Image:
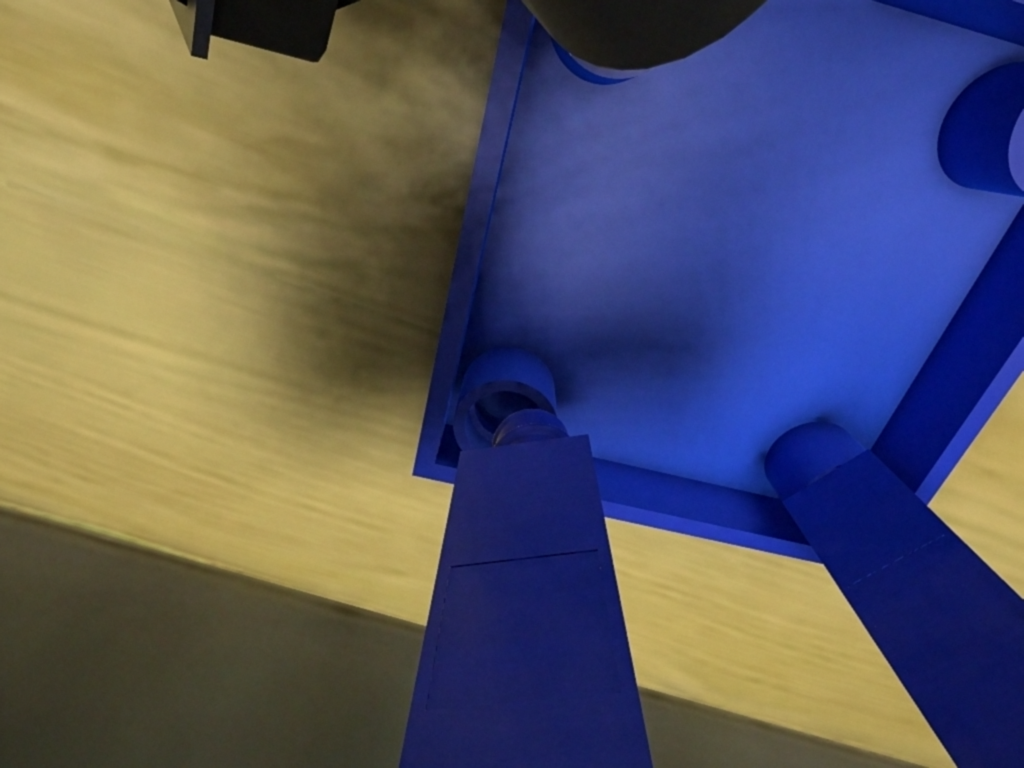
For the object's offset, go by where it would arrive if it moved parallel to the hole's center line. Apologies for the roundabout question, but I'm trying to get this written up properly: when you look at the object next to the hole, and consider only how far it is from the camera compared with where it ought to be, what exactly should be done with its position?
Move it farther from the camera

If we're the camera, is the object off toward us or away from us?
toward us

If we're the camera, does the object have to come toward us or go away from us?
away from us

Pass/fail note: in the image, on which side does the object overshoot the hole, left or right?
Right
